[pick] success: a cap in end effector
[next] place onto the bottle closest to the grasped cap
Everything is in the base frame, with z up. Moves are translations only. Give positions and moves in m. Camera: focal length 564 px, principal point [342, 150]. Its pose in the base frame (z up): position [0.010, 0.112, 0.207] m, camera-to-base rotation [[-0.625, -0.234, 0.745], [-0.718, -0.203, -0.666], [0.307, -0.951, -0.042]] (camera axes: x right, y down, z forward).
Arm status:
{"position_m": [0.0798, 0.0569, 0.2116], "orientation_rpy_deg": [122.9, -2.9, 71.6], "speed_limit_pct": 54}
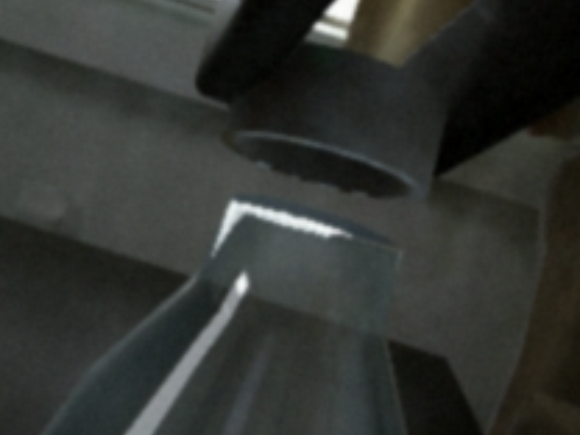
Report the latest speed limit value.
54%

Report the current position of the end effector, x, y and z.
[0.0798, 0.0569, 0.2116]
